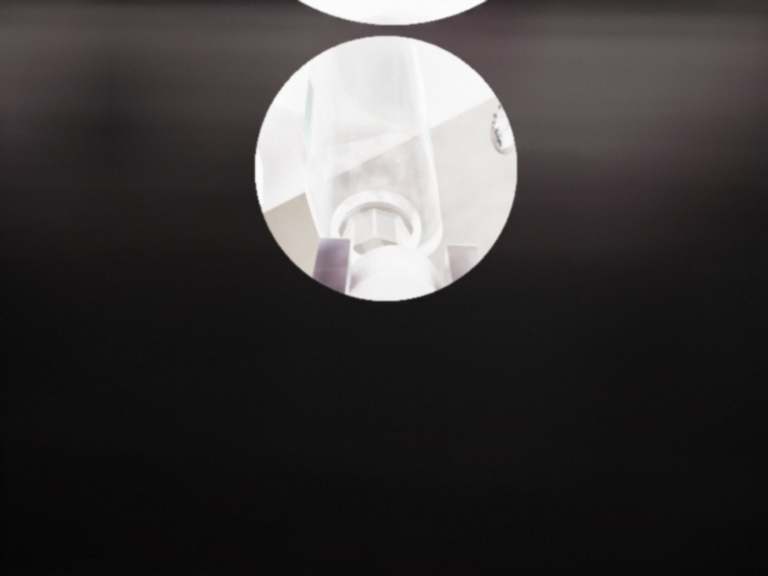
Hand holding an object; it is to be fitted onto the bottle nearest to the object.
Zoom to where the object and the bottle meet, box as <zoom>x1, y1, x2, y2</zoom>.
<zoom>330, 130, 580, 380</zoom>
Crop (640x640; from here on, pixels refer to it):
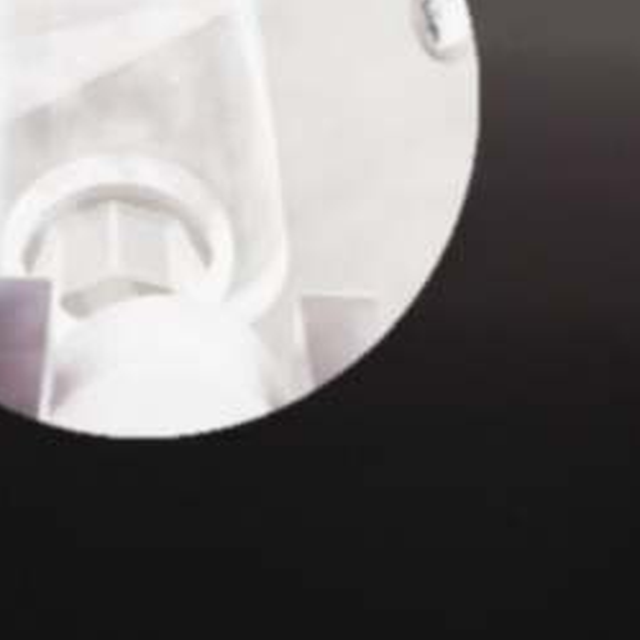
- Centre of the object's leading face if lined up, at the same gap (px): (123, 466)
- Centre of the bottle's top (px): (119, 336)
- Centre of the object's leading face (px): (161, 415)
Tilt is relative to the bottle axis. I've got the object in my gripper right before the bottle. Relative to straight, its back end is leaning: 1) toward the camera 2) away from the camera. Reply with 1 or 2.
1
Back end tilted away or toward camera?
toward
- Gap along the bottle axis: 19.8 mm
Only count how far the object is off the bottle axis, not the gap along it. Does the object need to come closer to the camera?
No.
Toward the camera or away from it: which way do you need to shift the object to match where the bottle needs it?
Away
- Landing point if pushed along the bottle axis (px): (154, 286)
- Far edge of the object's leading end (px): (165, 531)
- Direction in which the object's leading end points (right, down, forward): [0.00, -0.35, 0.94]
